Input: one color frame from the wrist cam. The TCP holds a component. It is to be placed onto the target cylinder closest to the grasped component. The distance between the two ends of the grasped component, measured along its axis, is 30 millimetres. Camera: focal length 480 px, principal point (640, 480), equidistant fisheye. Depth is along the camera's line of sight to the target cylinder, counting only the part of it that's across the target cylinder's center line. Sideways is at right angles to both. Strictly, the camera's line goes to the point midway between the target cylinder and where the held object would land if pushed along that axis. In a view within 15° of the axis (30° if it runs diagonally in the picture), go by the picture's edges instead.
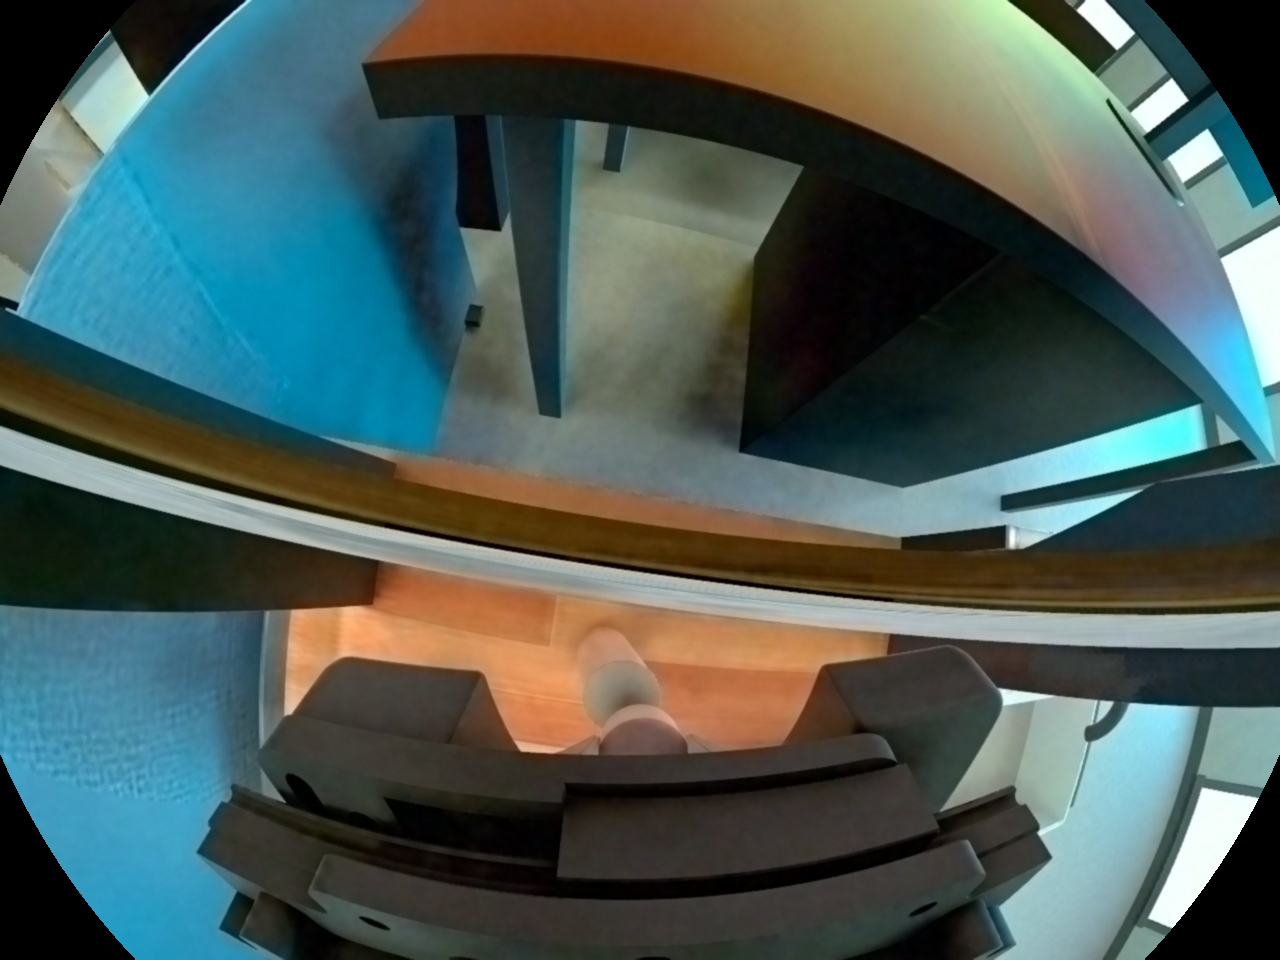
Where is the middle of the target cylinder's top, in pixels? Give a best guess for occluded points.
(622, 697)
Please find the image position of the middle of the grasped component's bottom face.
(640, 741)
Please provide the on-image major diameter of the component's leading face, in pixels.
79 px
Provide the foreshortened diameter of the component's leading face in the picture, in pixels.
73 px
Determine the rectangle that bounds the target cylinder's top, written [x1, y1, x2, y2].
[582, 660, 660, 733]
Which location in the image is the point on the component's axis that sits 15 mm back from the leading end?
(641, 751)
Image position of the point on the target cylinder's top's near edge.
(607, 662)
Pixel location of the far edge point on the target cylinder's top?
(636, 730)
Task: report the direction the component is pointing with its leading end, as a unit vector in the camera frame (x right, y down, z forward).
[-0.04, 0.31, 0.95]
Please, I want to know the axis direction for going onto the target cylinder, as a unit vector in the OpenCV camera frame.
[-0.15, 0.16, 0.98]
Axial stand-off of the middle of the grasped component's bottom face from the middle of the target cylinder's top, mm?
9.3 mm
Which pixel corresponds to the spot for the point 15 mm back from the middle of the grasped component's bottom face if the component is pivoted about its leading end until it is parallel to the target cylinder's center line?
(647, 757)
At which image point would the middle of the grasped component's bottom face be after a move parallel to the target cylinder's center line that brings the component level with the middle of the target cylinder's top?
(636, 733)
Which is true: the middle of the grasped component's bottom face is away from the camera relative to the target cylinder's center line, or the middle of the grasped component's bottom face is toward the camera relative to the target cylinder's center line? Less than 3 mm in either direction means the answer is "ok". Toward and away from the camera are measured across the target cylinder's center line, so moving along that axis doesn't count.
Away
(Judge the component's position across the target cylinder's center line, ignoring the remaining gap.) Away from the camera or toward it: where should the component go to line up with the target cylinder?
Toward it
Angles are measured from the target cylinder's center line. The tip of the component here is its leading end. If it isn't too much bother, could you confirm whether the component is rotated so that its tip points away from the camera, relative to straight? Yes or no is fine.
Yes
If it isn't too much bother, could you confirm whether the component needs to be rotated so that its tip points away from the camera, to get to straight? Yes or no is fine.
No
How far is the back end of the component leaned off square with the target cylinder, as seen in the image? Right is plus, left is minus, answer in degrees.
-3°
